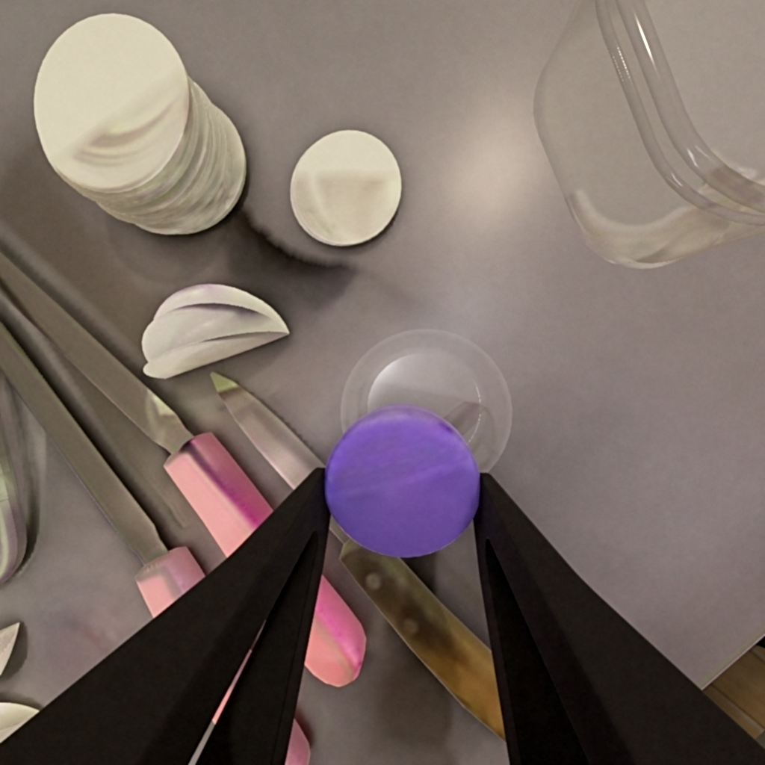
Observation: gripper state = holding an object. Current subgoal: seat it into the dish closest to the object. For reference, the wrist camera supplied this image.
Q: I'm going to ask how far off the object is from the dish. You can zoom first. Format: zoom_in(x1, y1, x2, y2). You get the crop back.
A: zoom_in(230, 300, 570, 640)
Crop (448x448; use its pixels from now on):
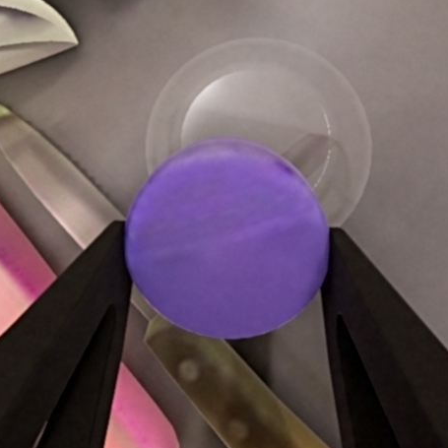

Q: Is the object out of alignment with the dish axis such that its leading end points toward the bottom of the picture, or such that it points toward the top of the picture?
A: Up

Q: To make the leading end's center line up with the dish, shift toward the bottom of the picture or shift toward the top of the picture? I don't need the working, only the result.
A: Up

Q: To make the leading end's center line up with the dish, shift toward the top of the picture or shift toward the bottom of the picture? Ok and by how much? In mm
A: Up, 12.6 mm

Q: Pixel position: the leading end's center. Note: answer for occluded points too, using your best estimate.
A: (226, 211)

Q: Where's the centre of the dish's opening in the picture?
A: (255, 150)

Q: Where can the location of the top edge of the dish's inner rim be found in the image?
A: (256, 43)

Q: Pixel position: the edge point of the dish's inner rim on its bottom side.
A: (254, 254)

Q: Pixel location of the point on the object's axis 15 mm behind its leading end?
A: (225, 241)

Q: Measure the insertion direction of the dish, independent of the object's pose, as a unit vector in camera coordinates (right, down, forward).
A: [0.09, -0.06, 0.99]

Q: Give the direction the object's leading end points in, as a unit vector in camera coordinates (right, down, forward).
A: [0.08, -0.15, 0.99]

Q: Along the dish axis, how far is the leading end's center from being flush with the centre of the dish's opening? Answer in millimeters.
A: Hard to tell when looking along the axis: roughly 9 to 21 mm. A look from the side would help.

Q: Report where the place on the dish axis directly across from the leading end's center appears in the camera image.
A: (258, 160)

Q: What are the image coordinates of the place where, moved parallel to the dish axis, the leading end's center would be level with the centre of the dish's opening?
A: (227, 196)

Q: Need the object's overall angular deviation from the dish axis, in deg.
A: 5 degrees
